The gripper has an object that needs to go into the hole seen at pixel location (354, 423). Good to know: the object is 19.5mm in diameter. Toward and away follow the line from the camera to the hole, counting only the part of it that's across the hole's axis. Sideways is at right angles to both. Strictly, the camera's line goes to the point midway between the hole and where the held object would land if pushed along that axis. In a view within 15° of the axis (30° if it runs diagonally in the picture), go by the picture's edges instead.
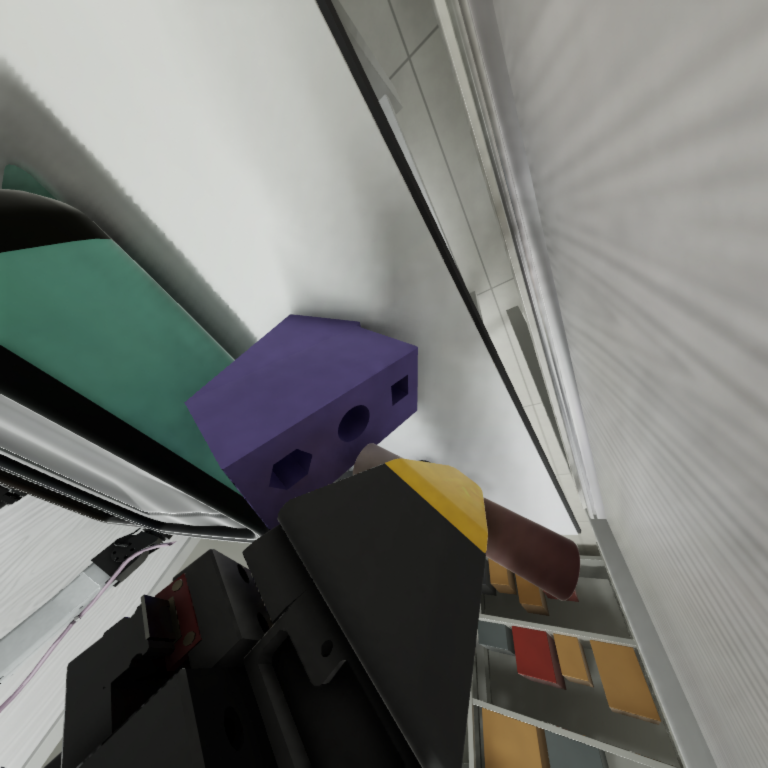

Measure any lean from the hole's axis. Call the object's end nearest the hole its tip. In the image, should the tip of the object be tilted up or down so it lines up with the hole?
up

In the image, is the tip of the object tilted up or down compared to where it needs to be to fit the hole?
down

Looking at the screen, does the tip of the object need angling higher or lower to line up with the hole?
Higher

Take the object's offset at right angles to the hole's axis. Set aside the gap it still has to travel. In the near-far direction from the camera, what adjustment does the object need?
Move it nearer the camera.

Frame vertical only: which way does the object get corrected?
Toward the top

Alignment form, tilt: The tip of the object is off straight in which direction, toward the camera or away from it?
The tip is off straight by 9° toward the camera.
